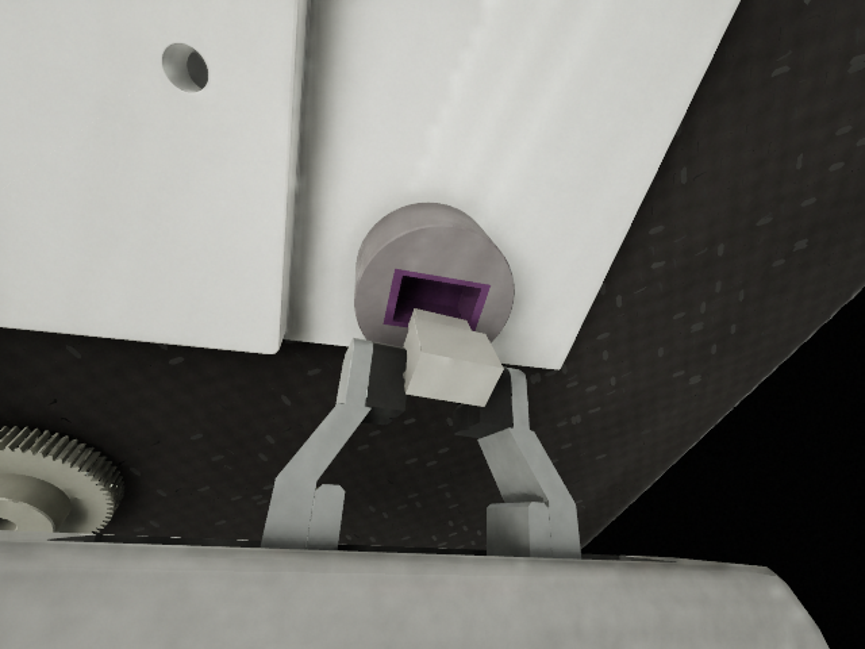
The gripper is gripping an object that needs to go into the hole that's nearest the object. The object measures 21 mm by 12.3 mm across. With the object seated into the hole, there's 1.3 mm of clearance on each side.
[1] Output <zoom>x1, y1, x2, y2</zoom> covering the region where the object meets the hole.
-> <zoom>370, 240, 550, 420</zoom>
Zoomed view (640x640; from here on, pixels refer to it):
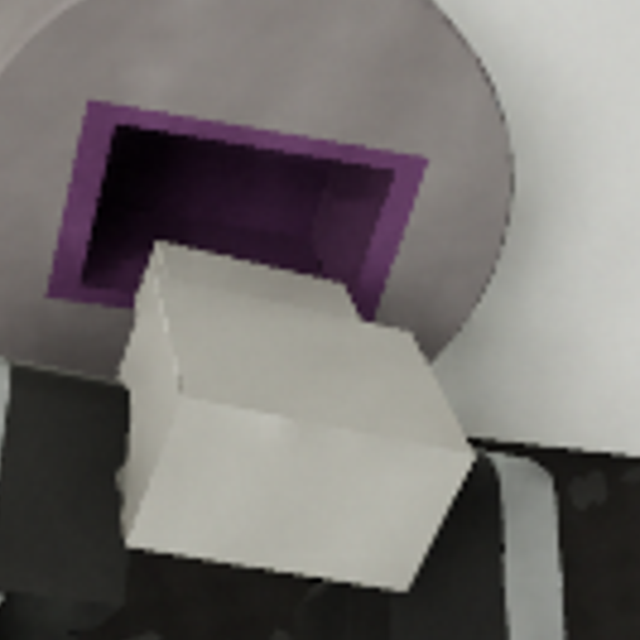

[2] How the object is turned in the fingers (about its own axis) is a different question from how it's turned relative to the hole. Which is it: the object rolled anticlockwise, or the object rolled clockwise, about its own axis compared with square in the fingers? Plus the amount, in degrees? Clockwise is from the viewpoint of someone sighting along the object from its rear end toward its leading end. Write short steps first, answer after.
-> Across its leading end, its midline runs from x=141, y=283 to x=327, y=324
Square in the fingers, that would run from x=141, y=284 to x=327, y=324
So it's rolled about 1° clockwise
Final answer: 1° clockwise

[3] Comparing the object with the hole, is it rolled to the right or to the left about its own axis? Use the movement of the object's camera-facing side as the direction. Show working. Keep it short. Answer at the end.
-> Across its leading end, its midline runs from x=141, y=283 to x=327, y=324
Matched to the hole, that would run from x=138, y=291 to x=330, y=317
So it's rolled about 5° to the right
Final answer: right

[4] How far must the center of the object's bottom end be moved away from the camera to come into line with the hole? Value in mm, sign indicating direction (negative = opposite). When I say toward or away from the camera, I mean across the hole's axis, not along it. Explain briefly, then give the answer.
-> Leading end at x=236, y=304, hole at x=236, y=228
Gap along the axis ≈ 3.0 mm
Pushed straight in, it lands at x=230, y=286
Its miss has a component of 53.4 px further from the camera
Scale that way ≈ 10.28 px/mm
Offset = 53.4 / 10.28 = 5.2 mm
Final answer: -5.2

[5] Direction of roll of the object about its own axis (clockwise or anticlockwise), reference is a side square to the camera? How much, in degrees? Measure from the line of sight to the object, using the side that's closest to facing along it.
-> 35° clockwise
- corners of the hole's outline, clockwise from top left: x=115, y=123, x=395, y=170, x=344, y=321, x=78, y=285
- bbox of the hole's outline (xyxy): [78, 123, 395, 321]
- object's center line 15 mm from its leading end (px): x=270, y=408
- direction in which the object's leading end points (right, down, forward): [-0.16, -0.50, 0.85]
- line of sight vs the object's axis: 32°
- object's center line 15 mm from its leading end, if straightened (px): x=268, y=410
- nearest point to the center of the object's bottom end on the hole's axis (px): x=242, y=245
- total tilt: 1°
